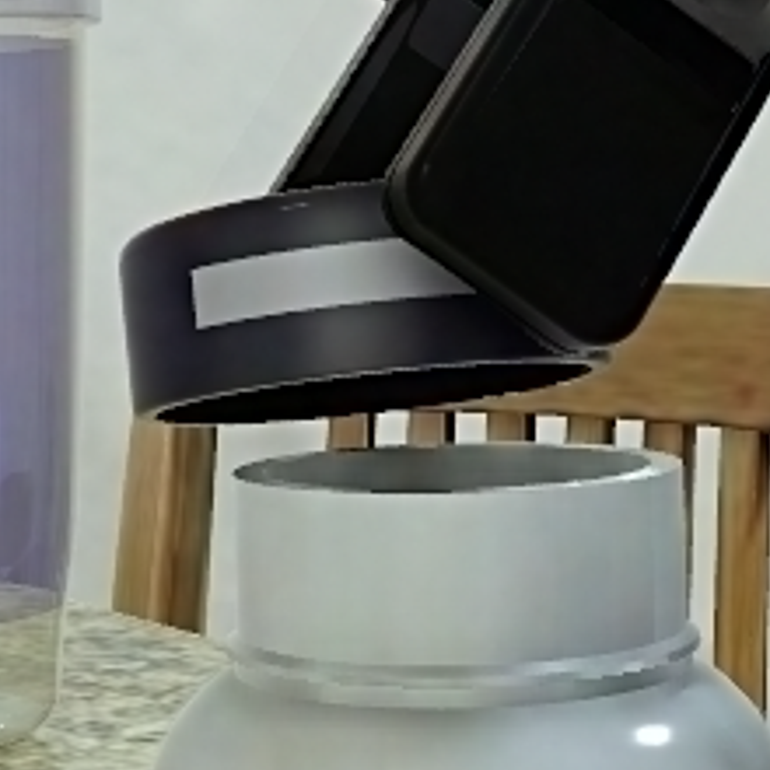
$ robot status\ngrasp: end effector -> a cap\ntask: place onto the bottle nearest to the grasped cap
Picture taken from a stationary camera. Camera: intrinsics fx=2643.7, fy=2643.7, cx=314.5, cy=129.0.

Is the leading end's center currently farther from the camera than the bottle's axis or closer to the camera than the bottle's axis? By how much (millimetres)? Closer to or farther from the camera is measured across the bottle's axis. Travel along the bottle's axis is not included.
Hard to tell from this view: probably between 1 mm farther and 12 mm farther. I'd look again from closer, or from another side.
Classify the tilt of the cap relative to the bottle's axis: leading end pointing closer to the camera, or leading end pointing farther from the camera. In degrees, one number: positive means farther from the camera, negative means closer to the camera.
-10
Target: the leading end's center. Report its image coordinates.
[374, 394]
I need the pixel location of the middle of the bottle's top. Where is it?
[456, 465]
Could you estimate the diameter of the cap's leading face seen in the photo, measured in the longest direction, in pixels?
483 px
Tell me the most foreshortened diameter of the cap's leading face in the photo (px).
43 px
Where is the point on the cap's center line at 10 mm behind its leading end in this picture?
[360, 274]
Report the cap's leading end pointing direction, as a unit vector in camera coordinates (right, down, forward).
[0.11, 0.98, -0.19]
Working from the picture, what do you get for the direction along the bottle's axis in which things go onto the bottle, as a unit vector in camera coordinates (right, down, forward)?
[0.03, 1.00, -0.02]
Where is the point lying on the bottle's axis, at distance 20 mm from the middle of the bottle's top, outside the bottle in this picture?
[448, 214]
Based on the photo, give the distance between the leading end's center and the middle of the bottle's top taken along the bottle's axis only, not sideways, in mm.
5 mm
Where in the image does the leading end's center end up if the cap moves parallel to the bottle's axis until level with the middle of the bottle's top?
[375, 458]
